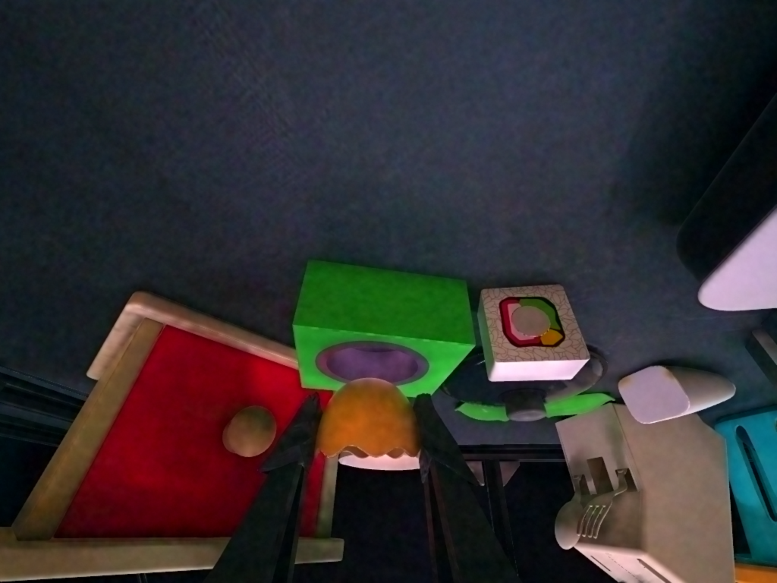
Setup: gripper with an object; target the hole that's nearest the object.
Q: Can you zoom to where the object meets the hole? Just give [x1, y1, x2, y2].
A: [310, 310, 480, 480]
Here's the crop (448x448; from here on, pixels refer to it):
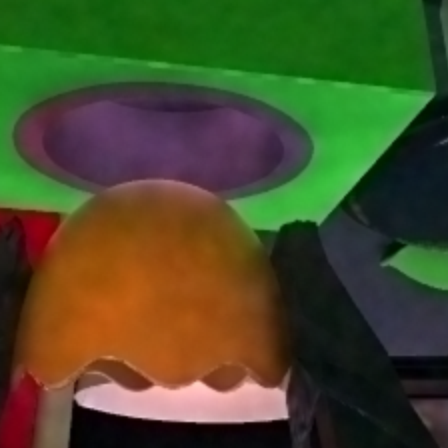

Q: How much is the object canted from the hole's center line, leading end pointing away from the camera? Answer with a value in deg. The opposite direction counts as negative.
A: -7

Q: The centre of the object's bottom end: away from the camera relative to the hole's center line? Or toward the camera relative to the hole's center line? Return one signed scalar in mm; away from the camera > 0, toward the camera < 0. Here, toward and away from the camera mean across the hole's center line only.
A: -2.8

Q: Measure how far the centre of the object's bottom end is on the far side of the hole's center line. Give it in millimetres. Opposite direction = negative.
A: -2.8

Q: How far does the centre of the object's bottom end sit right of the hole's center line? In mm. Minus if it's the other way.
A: -0.5

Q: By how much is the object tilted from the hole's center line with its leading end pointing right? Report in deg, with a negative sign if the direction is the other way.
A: -1
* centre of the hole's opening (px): (163, 151)
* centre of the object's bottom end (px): (158, 183)
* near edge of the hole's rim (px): (166, 97)
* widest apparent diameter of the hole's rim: 242 px
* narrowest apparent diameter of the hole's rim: 97 px
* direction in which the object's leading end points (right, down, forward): [0.01, -0.87, 0.49]
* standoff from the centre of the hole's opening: 6.8 mm
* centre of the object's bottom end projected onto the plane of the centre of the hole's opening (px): (161, 145)
